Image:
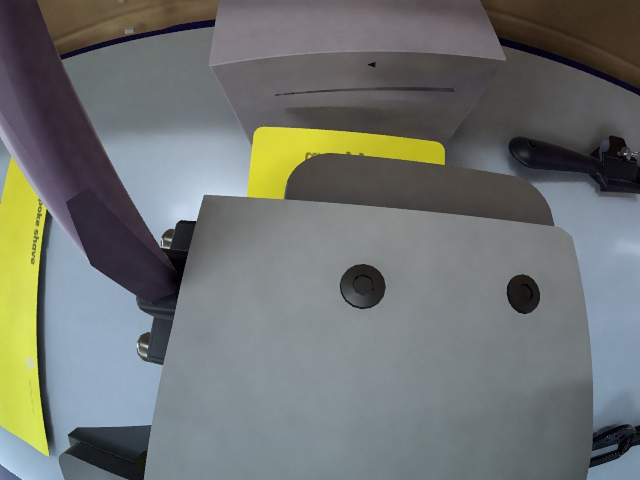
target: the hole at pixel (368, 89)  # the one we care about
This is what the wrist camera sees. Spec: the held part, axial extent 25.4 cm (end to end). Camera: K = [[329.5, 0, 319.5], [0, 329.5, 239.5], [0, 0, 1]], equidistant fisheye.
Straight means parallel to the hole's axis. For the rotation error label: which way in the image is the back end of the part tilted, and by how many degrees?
Left, 10°

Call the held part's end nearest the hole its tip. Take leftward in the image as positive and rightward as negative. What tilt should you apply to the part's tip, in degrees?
10°
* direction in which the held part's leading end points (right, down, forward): [0.08, -1.00, -0.02]
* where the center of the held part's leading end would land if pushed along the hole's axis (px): (346, 90)
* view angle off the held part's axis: 72°
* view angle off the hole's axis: 56°

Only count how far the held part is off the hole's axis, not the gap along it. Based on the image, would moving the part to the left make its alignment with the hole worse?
Yes

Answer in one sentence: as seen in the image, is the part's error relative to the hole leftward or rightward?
Its error is leftward.

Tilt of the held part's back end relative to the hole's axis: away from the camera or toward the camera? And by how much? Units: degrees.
away, 9°

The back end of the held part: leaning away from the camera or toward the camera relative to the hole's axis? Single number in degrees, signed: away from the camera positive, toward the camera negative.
9
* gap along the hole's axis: 19.7 mm
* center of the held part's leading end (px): (350, 132)
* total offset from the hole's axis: 9.1 mm
